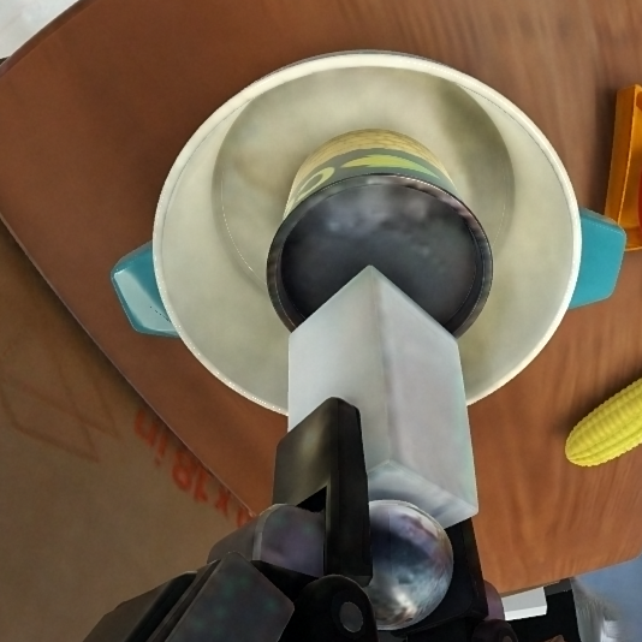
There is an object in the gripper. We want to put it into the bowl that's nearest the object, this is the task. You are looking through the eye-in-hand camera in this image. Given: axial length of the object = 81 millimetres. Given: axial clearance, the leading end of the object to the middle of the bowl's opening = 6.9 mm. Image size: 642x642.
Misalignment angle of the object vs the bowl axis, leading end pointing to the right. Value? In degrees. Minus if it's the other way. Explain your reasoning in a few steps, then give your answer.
Leading end at [374, 336]
50 mm back along its center line: [383, 487]
If it were straight, that would be at [383, 486]
The difference has a component of 0.0 px to the left
At about 4.71 px/mm, that's 0.0 / 4.71 = 0.0 mm
Its rear end leans asin(0.0 / 50) = 0° that way
Final answer: 0

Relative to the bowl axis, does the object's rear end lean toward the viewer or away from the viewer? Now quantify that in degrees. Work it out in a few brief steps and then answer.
If it were straight, the object would be seen about 39° from end-on
It's seen about 40° from end-on
Its rear end leans 40 - 39 = 1° away from the viewer, so its leading end points toward the viewer
Final answer: away, 1°

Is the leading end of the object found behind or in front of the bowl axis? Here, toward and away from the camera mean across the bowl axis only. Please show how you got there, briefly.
Leading end at [374, 336], bowl at [370, 285]
Gap along the axis ≈ 6.9 mm
Pushed straight in, it lands at [373, 321]
Its miss has a component of 36.9 px away from the viewer
Scale that way ≈ 2.83 px/mm
Offset = 36.9 / 2.83 = 13.0 mm
Final answer: behind

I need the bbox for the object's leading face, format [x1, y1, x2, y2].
[287, 261, 458, 395]

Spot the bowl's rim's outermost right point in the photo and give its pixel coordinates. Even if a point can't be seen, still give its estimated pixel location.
[571, 278]

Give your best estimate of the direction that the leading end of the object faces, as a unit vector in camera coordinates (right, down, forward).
[0.01, -0.72, 0.69]
